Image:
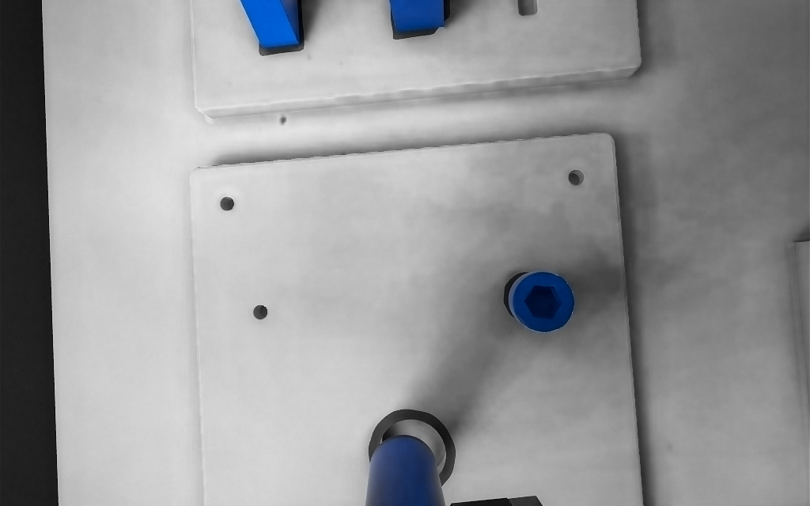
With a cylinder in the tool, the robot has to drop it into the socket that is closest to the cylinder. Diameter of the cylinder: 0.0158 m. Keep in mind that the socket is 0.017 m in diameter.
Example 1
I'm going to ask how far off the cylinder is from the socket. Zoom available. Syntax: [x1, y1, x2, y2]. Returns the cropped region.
[340, 336, 510, 506]
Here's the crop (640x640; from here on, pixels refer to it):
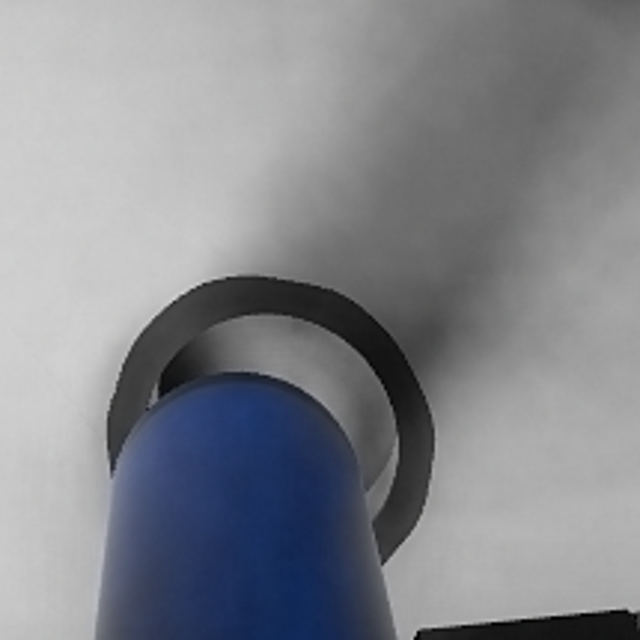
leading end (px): (236, 495)
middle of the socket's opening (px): (270, 443)
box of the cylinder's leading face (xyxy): [111, 369, 361, 623]
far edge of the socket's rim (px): (241, 569)
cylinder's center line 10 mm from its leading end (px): (240, 568)
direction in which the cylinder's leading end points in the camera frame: [-0.03, 0.03, 1.00]

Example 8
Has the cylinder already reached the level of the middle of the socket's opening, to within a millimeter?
no
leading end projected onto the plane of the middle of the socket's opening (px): (247, 450)
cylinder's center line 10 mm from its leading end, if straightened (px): (219, 567)

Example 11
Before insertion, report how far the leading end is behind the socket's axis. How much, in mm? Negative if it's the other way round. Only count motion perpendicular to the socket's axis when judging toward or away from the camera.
1
